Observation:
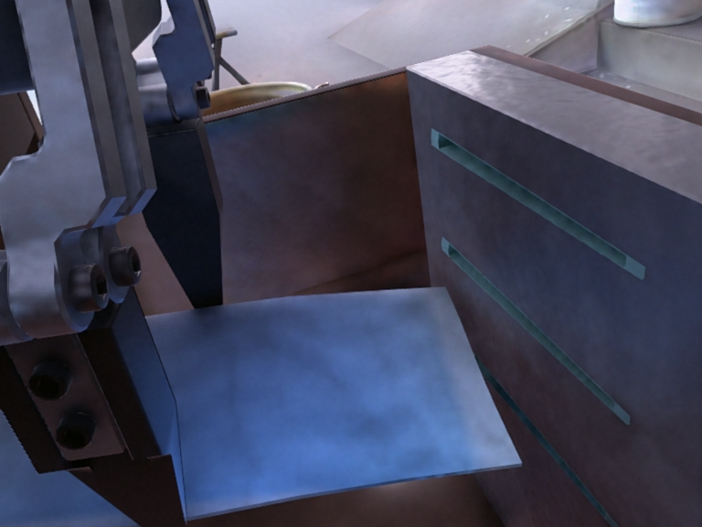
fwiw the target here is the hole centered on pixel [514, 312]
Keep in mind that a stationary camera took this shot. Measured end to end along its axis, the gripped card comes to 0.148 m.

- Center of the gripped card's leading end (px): [478, 359]
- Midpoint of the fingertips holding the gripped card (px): [199, 414]
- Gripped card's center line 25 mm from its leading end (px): [383, 369]
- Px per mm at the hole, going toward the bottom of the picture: 4.1
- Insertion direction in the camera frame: [0.93, -0.30, 0.20]
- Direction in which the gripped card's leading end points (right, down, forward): [0.99, -0.11, 0.03]
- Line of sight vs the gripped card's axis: 78°
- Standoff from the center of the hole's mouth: 9.7 mm
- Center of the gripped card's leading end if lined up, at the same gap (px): [479, 324]
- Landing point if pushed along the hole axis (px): [511, 346]
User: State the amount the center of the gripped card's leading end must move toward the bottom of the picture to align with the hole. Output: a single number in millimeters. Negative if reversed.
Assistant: -8.0
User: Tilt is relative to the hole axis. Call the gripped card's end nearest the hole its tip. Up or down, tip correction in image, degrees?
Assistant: Up 13°
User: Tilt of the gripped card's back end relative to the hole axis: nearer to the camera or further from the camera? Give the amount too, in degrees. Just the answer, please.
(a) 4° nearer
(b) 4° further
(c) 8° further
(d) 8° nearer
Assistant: c
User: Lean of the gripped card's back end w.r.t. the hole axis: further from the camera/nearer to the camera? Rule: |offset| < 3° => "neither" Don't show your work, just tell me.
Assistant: Further
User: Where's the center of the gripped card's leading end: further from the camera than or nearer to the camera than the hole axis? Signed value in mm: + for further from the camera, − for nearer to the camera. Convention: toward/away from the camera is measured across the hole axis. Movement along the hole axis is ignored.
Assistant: +9.9
